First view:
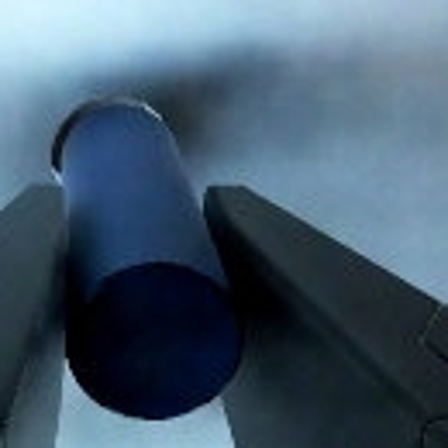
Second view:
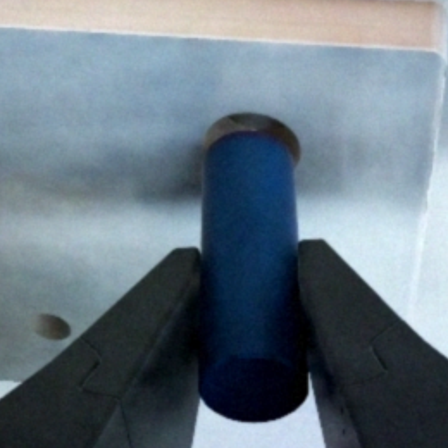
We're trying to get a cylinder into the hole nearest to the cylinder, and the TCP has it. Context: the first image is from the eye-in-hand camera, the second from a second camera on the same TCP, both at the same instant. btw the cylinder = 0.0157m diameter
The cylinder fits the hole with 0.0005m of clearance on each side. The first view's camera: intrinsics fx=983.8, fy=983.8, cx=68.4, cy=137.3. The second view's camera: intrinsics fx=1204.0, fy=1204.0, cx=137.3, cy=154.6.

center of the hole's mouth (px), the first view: (112, 156)
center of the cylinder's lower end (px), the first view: (119, 159)
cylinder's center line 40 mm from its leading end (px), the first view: (146, 298)
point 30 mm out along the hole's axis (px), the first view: (166, 231)
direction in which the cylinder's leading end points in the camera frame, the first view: [-0.02, -0.31, 0.95]
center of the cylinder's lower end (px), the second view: (247, 163)
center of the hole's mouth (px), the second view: (251, 149)
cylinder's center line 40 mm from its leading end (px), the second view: (252, 342)
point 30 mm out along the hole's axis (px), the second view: (229, 282)
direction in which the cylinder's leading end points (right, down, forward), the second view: [0.05, -0.65, 0.75]
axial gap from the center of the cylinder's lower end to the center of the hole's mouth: 3 mm
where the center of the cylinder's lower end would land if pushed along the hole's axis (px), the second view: (249, 150)
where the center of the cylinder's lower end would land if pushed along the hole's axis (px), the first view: (114, 153)

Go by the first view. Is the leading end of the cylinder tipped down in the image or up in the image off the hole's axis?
up

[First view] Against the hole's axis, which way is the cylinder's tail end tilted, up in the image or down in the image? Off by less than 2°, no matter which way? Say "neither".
down

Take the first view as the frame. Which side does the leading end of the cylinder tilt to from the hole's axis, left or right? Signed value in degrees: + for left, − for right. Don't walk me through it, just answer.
-7.9

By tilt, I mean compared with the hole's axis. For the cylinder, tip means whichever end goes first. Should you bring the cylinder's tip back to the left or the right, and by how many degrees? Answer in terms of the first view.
The left, 7.9°

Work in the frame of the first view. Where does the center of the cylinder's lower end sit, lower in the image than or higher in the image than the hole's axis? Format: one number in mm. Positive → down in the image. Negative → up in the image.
0

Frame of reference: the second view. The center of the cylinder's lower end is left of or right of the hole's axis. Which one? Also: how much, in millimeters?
0 mm

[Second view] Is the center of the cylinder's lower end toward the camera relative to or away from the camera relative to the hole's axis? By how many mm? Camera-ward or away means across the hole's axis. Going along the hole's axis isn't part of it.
0 mm
